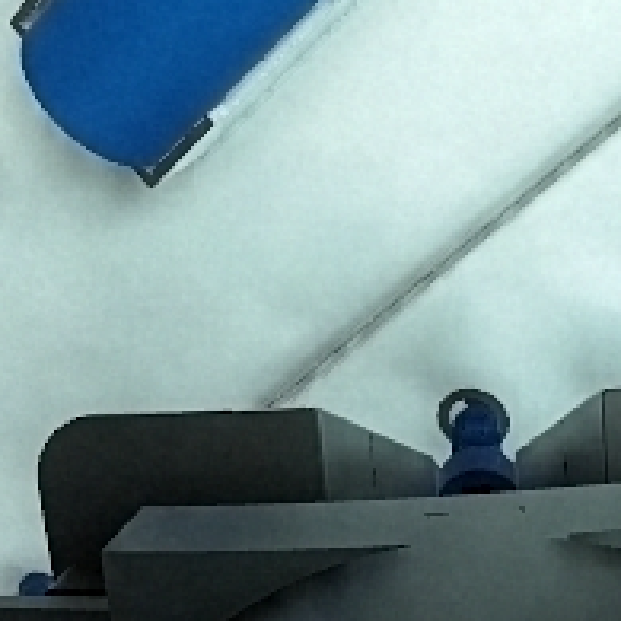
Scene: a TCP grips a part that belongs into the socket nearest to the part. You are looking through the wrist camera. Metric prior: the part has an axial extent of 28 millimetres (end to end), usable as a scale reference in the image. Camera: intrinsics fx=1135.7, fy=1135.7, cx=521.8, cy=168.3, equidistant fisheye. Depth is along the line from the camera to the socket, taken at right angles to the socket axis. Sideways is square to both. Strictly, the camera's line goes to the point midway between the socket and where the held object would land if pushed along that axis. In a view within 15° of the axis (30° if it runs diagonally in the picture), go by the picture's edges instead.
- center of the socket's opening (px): [473, 420]
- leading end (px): [476, 426]
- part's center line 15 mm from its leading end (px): [477, 466]
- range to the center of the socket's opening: 20.4 cm
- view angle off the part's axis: 25 degrees
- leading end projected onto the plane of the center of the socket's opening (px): [484, 406]

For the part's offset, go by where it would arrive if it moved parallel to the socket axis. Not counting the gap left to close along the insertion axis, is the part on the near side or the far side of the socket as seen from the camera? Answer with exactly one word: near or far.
near

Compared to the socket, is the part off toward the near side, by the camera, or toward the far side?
Toward the near side, 3.6 mm.

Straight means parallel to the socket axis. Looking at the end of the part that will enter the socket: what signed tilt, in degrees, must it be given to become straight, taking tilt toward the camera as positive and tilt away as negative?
9°

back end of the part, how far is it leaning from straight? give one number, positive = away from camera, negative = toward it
-9°

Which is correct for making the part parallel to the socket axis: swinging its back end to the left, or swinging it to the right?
left
